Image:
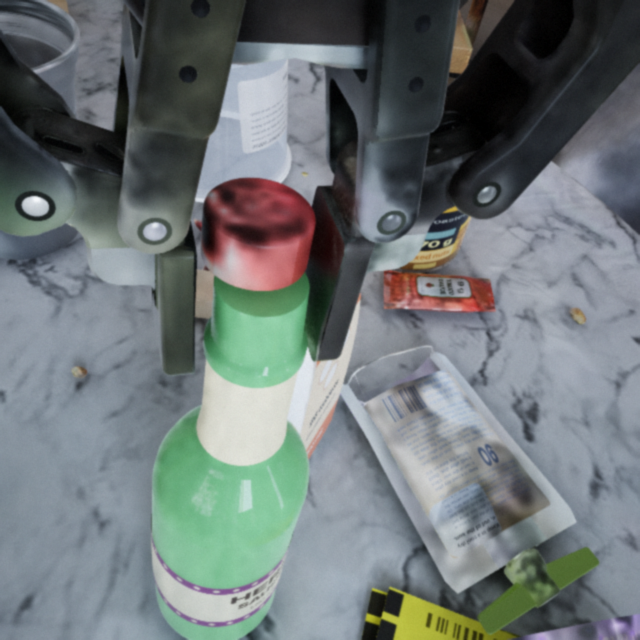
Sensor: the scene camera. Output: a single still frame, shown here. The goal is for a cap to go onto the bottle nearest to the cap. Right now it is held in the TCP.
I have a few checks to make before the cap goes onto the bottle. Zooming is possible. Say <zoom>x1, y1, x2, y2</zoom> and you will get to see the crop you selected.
<zoom>150, 170, 330, 350</zoom>
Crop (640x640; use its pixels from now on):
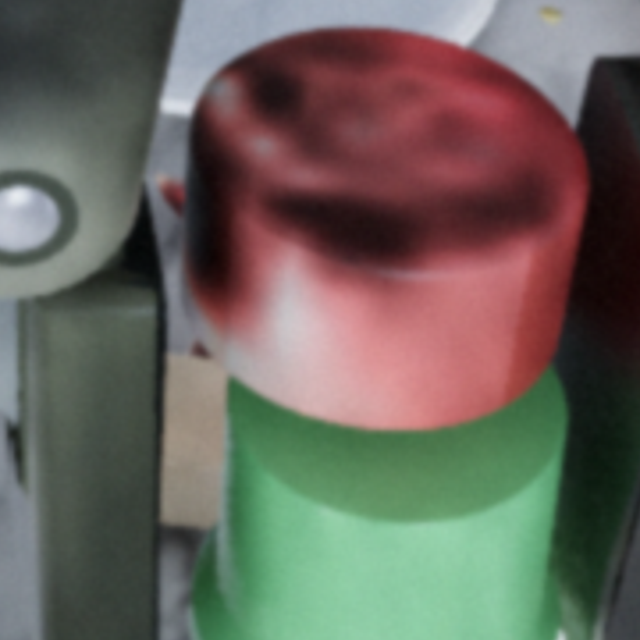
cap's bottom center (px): (372, 299)
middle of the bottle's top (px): (399, 397)
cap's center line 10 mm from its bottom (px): (392, 175)
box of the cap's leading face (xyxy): [178, 181, 558, 432]
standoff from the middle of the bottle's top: 1.1 mm
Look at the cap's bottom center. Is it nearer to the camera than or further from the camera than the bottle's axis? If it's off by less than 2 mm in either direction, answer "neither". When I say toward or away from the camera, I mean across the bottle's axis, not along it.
further
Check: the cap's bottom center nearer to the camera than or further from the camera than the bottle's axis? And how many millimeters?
further, 7.6 mm
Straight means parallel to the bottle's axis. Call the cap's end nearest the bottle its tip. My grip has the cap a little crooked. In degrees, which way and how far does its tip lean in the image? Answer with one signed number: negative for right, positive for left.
3.8°
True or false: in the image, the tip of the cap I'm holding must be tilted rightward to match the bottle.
True
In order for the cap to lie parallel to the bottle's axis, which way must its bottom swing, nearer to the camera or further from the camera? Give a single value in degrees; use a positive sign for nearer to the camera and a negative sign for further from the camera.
-2.2
